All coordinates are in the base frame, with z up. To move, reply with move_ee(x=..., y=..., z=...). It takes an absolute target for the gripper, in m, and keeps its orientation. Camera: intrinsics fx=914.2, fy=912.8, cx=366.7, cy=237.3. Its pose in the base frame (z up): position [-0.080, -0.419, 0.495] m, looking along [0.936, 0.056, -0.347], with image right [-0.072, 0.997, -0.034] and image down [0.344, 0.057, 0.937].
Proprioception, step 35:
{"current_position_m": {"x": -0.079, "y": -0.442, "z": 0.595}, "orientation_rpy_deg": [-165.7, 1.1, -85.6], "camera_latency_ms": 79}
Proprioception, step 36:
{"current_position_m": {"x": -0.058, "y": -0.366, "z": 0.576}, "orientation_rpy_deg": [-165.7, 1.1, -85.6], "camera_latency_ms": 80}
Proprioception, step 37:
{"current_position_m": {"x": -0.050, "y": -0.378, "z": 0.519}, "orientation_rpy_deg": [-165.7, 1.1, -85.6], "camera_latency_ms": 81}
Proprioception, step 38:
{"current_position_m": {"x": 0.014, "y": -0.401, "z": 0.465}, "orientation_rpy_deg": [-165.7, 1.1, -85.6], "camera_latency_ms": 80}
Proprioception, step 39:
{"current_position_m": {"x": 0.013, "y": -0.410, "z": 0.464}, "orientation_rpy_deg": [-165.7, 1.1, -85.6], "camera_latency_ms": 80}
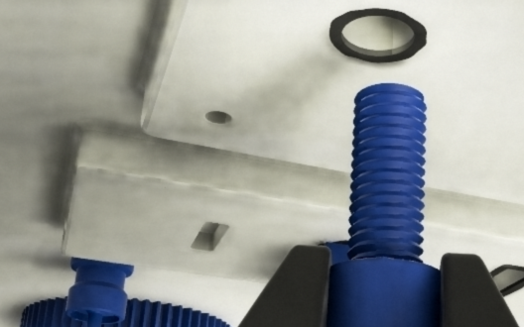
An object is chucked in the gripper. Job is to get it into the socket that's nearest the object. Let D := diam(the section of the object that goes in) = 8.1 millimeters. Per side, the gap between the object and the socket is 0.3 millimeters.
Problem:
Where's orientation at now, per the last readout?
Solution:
[-165.7, 1.1, -85.6]
